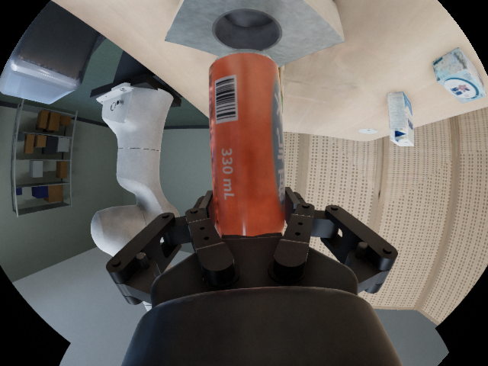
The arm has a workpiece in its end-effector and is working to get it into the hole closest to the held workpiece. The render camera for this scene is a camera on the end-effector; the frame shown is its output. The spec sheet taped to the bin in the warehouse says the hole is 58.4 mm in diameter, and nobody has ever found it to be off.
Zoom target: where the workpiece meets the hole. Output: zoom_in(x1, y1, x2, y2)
zoom_in(80, 0, 380, 300)
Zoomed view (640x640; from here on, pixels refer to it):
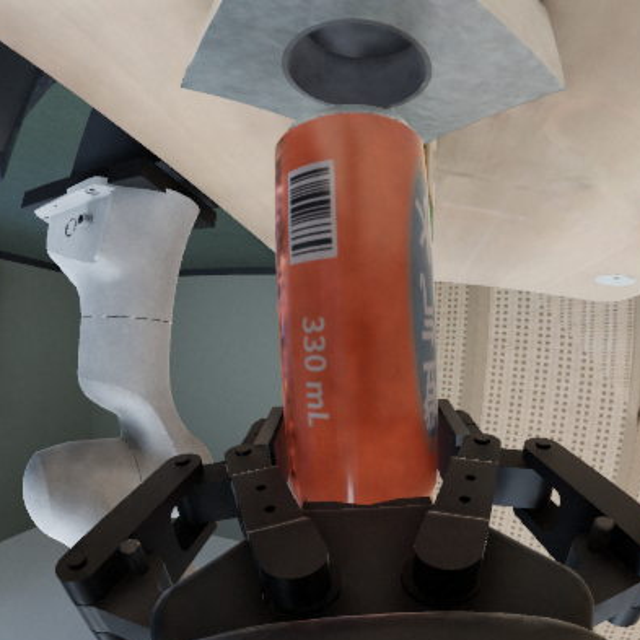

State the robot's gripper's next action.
Tilt the workpiece's back end 7° left and 4° to the near side, pivoting on its leading end. Then slide it straight in.
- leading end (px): [348, 135]
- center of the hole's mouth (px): [356, 70]
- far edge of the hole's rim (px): [352, 107]
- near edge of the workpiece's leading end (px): [352, 102]
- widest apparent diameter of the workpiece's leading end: 127 px
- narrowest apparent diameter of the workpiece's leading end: 58 px
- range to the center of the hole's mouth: 18.5 cm
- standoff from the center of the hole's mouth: 36.2 mm
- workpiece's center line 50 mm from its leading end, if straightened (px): [337, 252]
